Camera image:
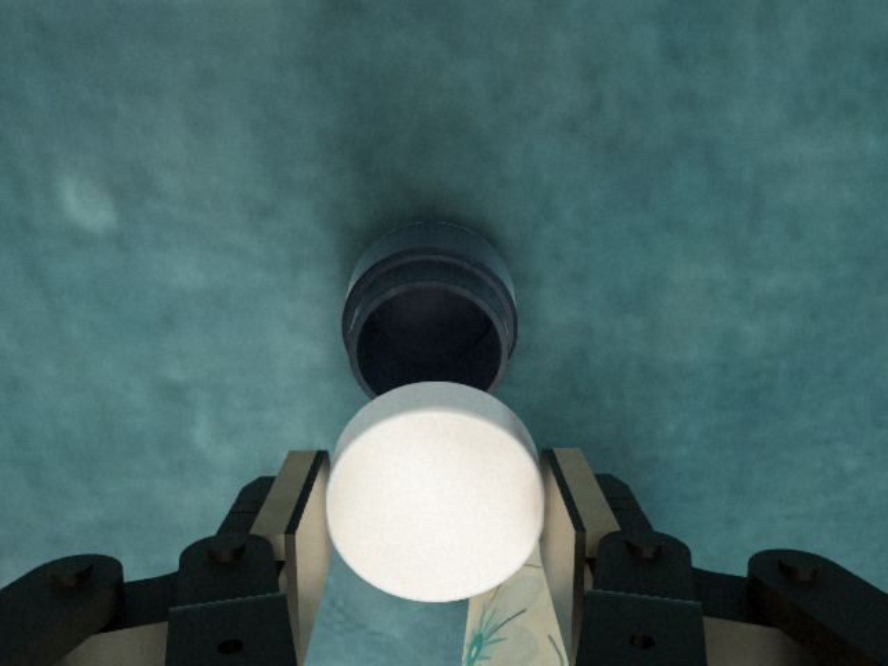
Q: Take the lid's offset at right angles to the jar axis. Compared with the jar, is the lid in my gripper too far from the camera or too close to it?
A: It's too far from the camera.
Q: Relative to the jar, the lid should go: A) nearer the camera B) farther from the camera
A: A
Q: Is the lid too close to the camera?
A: No.
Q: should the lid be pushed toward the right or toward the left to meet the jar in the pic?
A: toward the left
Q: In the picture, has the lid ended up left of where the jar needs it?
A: No
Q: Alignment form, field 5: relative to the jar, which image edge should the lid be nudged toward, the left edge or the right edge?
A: Left edge
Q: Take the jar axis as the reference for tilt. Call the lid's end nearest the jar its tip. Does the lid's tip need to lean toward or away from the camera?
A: It needs to lean toward the camera.
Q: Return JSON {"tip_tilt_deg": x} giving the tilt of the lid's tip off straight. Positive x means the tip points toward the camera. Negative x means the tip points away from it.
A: {"tip_tilt_deg": -8}
